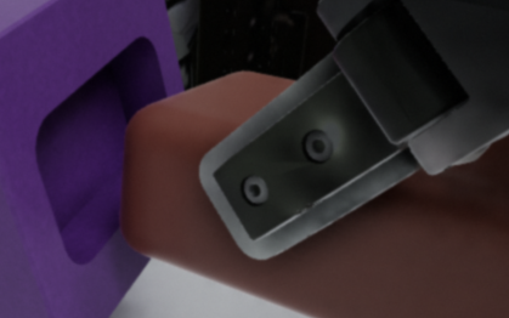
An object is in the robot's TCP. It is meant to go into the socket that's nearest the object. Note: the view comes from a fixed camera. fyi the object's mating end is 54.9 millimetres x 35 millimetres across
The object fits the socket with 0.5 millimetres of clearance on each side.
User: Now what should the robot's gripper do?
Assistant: Tilt the object's back end 13° up in the image, pivoting on its leading end. Roll it 14° counterclockwise, as seen from its back end. Move the object 1.0 mm up in the image and 14.4 mm toward the camera. Then slide it straight in.
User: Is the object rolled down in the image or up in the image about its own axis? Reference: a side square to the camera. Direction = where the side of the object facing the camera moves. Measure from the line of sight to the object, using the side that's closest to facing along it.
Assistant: Down
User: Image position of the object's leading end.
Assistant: (173, 149)
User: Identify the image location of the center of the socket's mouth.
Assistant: (115, 144)
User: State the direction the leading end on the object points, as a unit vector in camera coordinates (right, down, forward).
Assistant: [-0.82, -0.26, 0.52]
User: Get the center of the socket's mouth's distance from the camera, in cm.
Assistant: 17.1 cm
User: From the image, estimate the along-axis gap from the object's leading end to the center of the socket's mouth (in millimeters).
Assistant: 7.6 mm
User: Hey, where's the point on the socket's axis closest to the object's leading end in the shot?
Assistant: (144, 144)
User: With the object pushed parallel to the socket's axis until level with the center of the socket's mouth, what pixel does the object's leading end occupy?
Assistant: (146, 149)
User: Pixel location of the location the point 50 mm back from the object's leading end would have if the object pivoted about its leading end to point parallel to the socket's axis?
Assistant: (388, 154)
